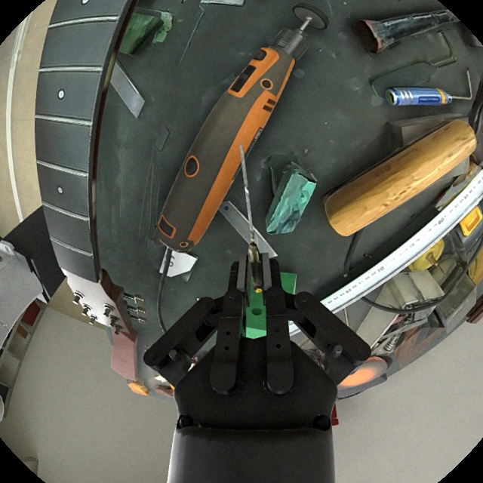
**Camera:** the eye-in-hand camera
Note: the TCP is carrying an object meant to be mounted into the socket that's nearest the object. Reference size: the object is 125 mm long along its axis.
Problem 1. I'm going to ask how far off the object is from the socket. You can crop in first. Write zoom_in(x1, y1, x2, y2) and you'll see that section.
zoom_in(220, 240, 320, 340)
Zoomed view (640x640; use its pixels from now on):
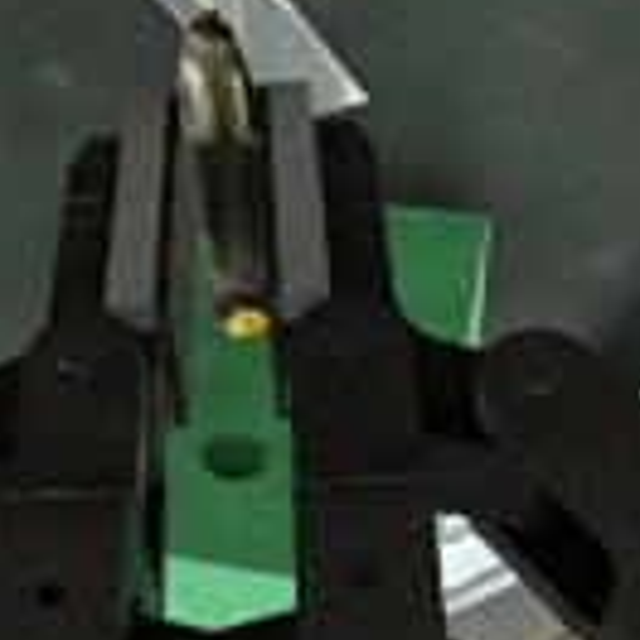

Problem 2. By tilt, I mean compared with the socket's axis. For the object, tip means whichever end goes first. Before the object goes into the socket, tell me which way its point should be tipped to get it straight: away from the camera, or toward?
Away

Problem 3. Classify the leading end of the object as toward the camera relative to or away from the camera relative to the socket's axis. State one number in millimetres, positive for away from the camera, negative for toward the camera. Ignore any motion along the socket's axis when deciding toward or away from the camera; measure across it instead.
-0.1
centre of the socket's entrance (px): [234, 456]
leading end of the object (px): [243, 322]
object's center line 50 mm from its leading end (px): [209, 30]
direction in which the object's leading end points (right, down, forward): [0.13, 0.83, 0.55]
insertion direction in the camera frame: [0.12, 0.81, 0.58]
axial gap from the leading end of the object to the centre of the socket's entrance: 32.3 mm
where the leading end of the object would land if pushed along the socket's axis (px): [256, 455]
